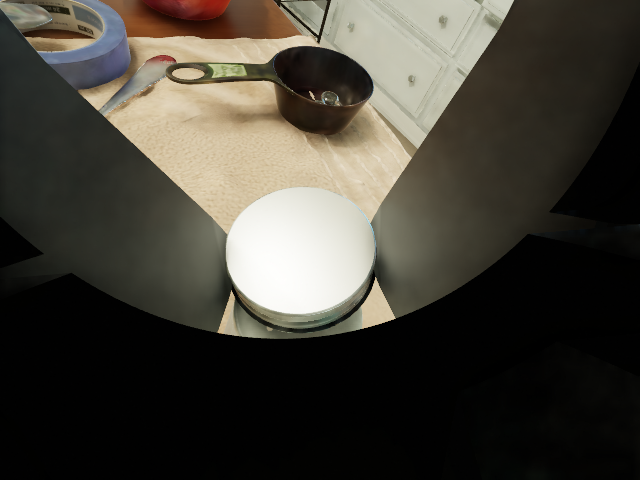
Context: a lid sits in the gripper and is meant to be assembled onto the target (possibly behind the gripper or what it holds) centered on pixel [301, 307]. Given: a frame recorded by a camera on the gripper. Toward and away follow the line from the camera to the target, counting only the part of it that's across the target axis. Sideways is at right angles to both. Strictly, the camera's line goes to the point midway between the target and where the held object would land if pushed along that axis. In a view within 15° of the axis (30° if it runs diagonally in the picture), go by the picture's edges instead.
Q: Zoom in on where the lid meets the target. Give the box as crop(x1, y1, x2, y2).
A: crop(180, 170, 470, 460)
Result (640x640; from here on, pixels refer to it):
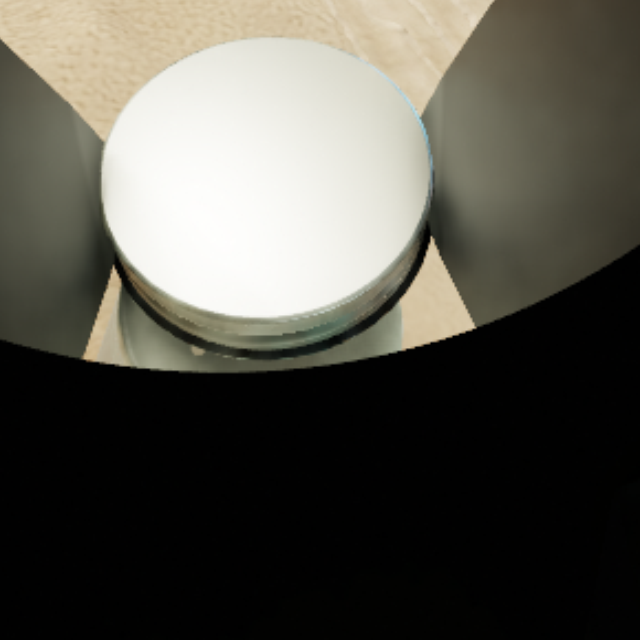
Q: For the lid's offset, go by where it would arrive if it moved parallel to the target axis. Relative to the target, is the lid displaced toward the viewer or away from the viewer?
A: Away from the viewer
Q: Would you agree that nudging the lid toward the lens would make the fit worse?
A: No
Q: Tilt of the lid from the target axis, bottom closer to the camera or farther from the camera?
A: farther
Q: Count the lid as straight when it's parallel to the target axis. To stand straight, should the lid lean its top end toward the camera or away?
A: away
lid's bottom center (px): (270, 202)
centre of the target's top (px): (267, 302)
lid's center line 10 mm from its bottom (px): (265, 163)
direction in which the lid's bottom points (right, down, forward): [0.01, 0.54, 0.84]
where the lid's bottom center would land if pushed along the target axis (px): (260, 224)
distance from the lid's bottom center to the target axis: 12 mm
